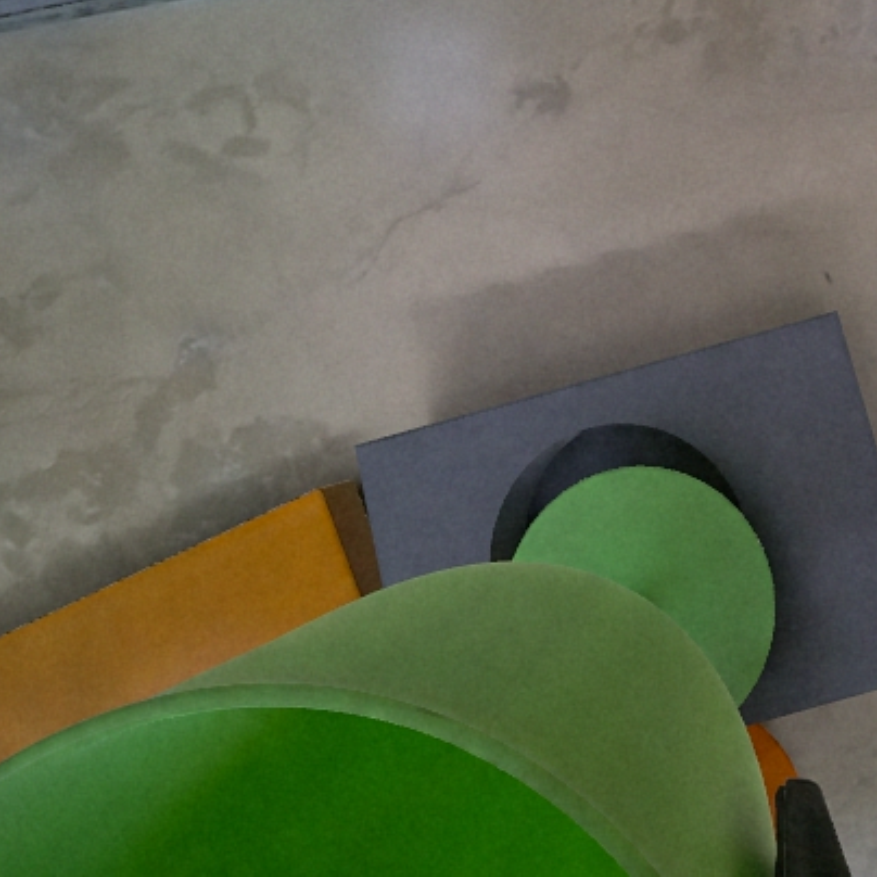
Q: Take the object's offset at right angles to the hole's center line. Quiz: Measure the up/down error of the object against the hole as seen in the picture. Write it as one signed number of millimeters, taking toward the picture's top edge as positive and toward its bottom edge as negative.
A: -9.8 mm

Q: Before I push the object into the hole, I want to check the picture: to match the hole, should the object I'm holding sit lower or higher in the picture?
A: higher

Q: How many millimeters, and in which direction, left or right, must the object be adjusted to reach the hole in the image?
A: 8.5 mm, left

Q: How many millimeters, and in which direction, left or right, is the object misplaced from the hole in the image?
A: 8.5 mm, right

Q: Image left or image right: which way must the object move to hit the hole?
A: Image left
